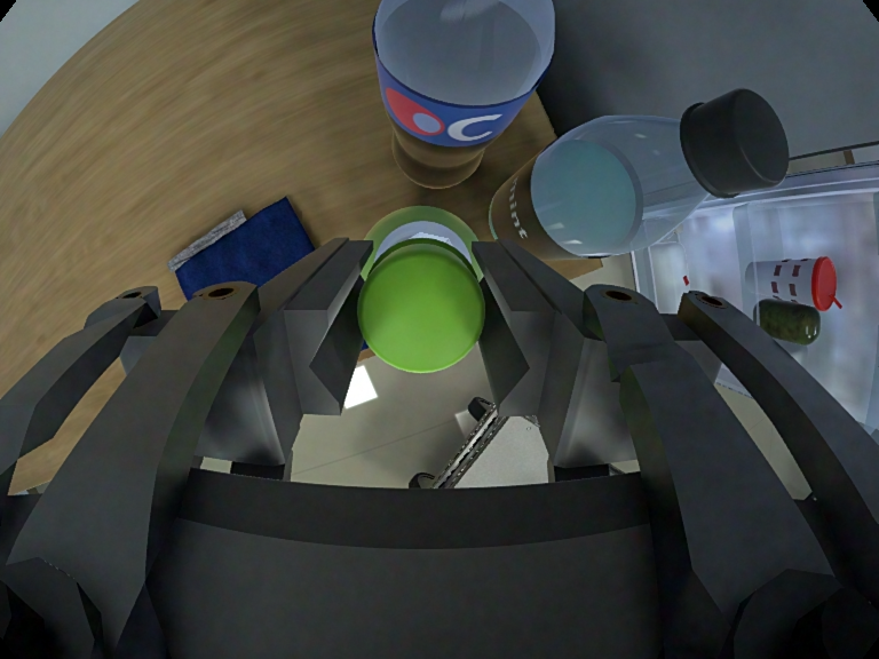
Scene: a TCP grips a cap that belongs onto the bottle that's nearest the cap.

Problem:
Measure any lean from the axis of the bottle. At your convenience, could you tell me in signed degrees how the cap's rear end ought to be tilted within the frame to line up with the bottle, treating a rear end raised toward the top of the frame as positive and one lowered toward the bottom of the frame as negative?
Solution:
+7.9°
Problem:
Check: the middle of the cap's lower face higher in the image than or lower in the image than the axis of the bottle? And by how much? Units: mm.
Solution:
7.3 mm lower
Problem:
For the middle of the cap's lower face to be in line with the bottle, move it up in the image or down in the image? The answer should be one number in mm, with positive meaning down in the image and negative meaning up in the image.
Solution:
-7.3
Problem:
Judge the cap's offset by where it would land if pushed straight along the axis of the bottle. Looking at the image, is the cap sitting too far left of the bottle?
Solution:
Yes
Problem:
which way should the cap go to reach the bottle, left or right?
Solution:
right
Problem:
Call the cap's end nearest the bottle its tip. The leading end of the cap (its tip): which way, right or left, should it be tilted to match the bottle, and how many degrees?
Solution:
Left, 2.4°
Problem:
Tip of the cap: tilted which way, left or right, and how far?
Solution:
2.4° to the right
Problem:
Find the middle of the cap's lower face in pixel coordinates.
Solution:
[422, 295]
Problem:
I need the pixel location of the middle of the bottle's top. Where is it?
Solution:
[426, 269]
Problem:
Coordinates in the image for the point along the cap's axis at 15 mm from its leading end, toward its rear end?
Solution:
[421, 307]
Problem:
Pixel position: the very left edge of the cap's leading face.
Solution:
[365, 295]
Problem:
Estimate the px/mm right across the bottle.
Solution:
2.8
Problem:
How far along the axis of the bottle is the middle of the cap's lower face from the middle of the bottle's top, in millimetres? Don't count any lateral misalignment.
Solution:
Hard to tell from nearly end-on: probably 16 to 30 mm. A look from the side would settle it.
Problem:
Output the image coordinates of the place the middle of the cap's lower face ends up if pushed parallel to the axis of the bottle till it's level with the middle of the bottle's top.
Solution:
[420, 290]
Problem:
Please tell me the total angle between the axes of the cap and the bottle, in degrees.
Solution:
8.3
